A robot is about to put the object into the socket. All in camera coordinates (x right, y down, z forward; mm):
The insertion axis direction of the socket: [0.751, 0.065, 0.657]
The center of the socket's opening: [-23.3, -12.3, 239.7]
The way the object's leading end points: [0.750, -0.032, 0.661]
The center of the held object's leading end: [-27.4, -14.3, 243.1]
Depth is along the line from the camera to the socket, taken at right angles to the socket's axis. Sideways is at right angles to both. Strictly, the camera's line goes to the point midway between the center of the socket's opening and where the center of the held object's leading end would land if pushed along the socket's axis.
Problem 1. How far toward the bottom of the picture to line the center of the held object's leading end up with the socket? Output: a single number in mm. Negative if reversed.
+1.3
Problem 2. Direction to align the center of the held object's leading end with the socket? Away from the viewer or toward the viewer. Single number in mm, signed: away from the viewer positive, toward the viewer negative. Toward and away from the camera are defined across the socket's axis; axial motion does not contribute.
-5.4
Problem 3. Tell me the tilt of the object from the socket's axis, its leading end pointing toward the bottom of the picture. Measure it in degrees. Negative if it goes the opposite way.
-6
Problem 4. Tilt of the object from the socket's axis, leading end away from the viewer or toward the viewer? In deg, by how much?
away, 1 degree
